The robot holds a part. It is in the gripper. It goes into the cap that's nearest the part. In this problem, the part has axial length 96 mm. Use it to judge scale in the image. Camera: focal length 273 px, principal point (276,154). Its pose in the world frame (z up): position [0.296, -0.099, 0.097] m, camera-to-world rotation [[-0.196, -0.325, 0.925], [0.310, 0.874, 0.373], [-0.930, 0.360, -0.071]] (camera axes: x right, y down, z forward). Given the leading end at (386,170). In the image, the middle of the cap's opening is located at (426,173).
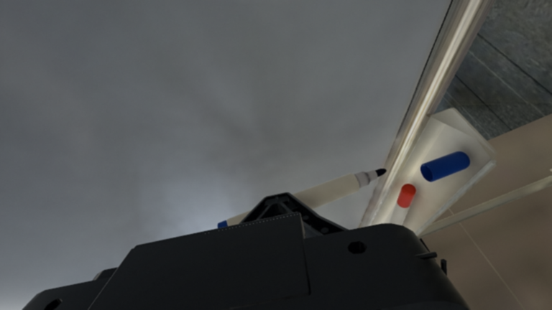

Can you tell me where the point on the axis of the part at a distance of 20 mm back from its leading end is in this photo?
(354,182)
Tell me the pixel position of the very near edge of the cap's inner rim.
(431,171)
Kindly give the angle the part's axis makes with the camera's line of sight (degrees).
60.6
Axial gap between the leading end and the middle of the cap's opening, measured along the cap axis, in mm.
18.8 mm
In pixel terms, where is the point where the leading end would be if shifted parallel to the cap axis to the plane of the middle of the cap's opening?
(416,157)
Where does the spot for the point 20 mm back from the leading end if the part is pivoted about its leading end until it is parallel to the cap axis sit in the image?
(353,183)
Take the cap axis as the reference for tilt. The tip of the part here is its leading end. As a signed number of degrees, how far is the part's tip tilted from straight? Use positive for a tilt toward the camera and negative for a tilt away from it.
-6.2°
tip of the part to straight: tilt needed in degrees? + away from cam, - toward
-6.2°
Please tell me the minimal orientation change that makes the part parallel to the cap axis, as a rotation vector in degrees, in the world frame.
[-4, 5, 0]
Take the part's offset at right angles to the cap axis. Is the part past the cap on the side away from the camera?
Yes
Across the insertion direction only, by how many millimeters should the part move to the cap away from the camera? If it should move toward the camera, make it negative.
-2.3 mm
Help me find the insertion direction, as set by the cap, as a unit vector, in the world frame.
[0.00, 0.00, -1.00]
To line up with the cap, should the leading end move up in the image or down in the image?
down
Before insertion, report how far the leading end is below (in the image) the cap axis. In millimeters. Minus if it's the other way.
-9.8
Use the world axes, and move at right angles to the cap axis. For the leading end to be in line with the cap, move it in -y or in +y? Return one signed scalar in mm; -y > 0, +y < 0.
-6.6
